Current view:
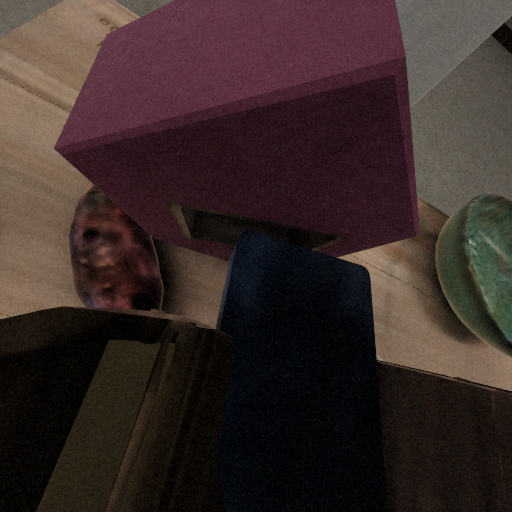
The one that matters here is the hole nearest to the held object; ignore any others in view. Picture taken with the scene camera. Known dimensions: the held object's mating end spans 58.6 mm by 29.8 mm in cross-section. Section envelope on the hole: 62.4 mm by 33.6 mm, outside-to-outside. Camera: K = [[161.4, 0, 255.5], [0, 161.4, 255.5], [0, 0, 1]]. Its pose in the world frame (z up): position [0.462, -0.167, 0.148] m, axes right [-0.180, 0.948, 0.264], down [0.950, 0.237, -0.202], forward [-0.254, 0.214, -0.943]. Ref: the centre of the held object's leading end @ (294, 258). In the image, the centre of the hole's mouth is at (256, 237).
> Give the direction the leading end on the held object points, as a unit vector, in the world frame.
[-0.99, 0.04, -0.09]
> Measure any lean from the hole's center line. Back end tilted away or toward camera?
toward
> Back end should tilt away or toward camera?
away
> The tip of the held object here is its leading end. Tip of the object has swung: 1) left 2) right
2
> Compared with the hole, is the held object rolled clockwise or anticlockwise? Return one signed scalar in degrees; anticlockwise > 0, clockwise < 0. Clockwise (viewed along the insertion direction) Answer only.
0
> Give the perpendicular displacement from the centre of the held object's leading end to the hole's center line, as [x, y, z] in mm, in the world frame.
[1.8, -18.8, -1.6]
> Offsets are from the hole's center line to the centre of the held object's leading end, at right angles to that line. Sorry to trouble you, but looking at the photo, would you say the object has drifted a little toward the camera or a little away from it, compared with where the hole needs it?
away
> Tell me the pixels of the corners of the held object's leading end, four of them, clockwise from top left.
(244, 226), (369, 266), (324, 277), (233, 251)
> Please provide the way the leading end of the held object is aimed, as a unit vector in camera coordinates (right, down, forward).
[0.19, -0.92, 0.35]
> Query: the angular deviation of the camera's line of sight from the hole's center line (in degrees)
70
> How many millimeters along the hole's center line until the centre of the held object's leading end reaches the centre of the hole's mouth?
7.4 mm
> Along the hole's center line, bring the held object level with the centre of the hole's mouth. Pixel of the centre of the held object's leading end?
(294, 243)
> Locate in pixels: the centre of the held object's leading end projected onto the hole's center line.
(255, 253)
